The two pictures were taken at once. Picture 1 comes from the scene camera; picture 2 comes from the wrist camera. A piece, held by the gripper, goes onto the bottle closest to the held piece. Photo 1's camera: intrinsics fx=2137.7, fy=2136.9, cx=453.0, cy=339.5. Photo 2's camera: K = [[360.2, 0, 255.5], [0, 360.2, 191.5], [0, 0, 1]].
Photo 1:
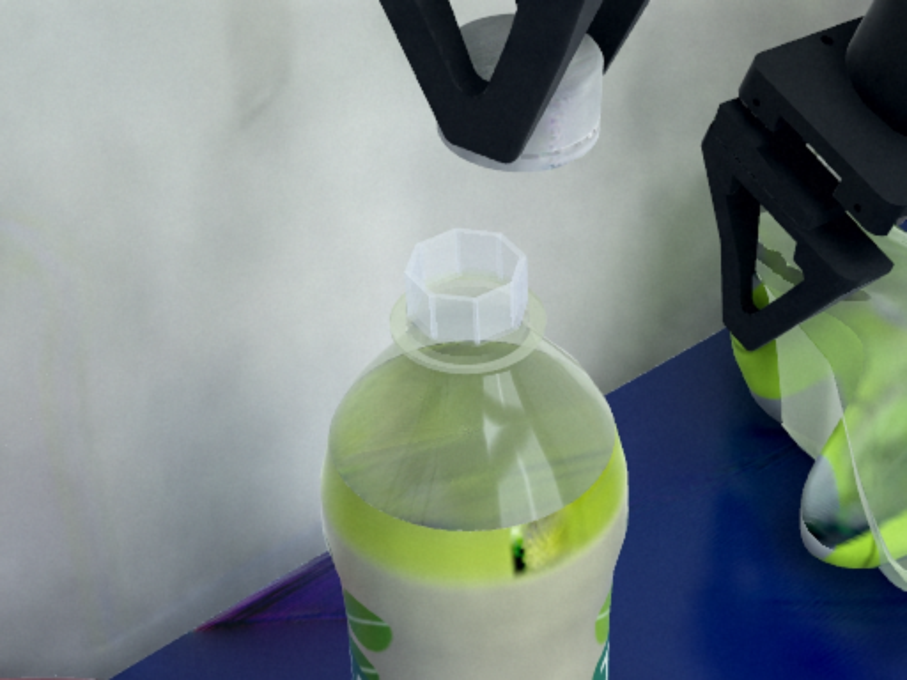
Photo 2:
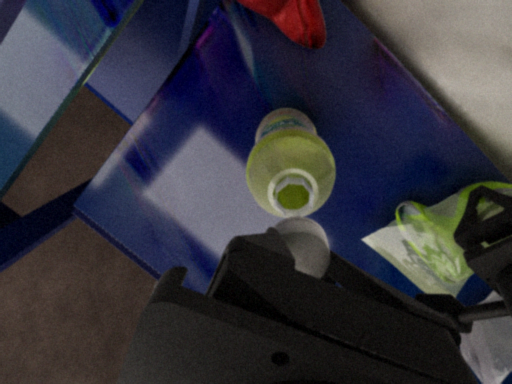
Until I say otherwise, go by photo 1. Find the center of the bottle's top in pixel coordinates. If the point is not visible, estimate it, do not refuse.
(465, 264)
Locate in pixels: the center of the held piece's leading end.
(518, 125)
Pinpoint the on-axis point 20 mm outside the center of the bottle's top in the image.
(460, 182)
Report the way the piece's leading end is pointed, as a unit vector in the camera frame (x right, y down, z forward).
[-0.02, 0.77, 0.64]
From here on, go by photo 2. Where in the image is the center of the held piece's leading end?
(296, 243)
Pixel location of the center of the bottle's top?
(293, 200)
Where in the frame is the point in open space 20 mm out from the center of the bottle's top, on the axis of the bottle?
(294, 212)
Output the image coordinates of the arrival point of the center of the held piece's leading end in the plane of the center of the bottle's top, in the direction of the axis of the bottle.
(294, 218)
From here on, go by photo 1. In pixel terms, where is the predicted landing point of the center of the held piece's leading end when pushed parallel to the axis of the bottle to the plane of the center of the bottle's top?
(522, 265)
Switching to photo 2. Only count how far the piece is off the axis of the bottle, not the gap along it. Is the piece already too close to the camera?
No
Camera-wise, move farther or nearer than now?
Nearer
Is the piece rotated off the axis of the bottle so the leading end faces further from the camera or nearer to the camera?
Nearer
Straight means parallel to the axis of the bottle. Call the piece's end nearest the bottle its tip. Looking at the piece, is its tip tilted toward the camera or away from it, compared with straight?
toward
